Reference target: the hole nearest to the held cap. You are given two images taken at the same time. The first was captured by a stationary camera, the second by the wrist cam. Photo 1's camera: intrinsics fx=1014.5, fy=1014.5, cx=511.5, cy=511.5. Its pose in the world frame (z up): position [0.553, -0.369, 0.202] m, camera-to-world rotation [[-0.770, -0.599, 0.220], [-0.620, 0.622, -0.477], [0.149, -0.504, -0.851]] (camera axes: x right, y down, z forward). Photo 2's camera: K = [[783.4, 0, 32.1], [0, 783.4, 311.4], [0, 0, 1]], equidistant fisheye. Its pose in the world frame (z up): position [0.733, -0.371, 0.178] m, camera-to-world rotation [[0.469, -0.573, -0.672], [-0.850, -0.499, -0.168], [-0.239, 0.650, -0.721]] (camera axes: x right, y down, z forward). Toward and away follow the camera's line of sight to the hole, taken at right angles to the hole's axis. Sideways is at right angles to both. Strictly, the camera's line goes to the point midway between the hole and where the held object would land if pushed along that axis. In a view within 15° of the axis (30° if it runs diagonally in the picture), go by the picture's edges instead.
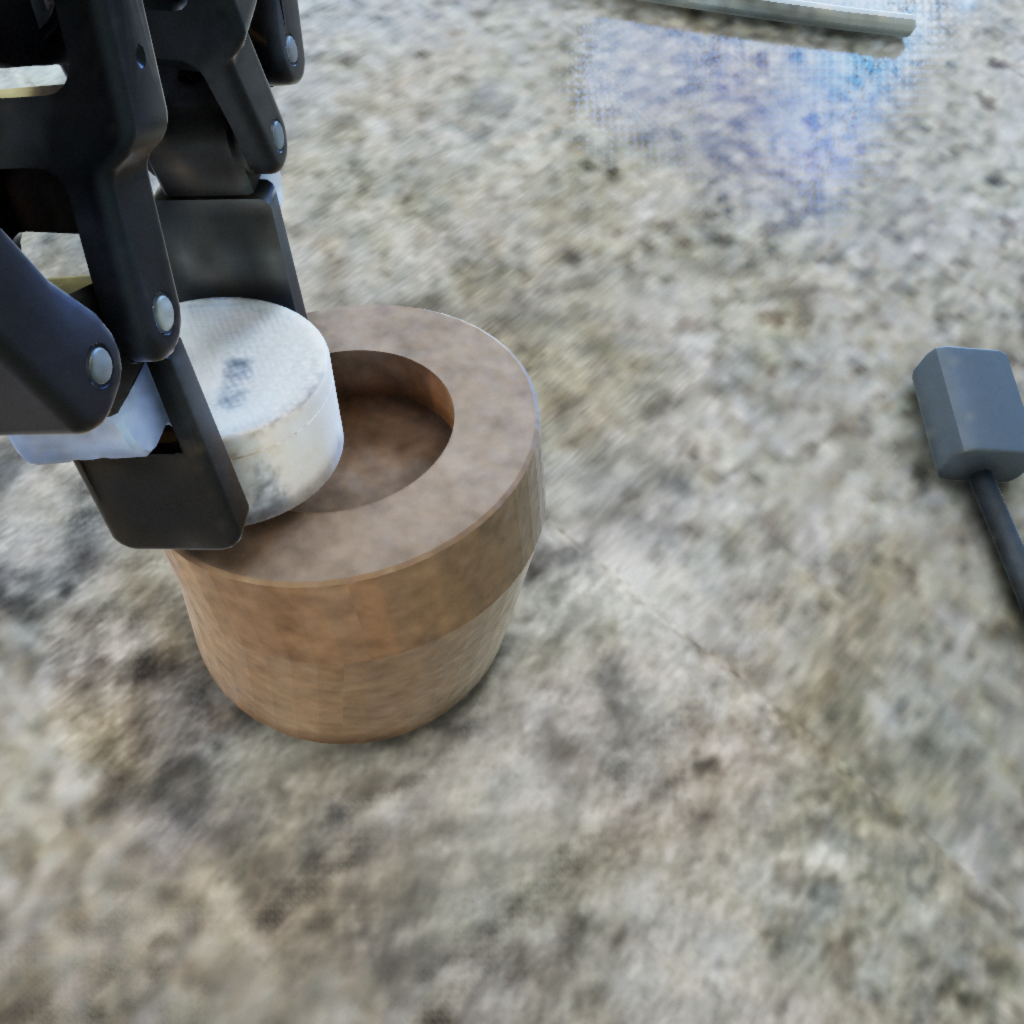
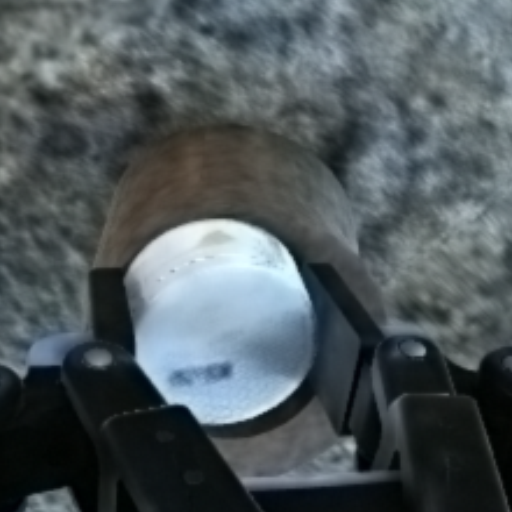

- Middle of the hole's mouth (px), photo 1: (337, 425)
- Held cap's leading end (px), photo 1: (228, 447)
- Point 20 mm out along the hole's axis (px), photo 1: (313, 339)
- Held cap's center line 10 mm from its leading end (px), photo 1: (218, 404)
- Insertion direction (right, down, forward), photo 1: [0.08, 0.67, 0.74]
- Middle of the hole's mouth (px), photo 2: (239, 364)
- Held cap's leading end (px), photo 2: (210, 301)
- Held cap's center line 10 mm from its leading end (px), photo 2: (217, 327)
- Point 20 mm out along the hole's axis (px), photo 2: (253, 412)
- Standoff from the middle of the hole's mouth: 2.6 mm
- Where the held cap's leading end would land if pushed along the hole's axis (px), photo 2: (209, 296)
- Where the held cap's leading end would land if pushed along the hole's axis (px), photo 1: (232, 457)
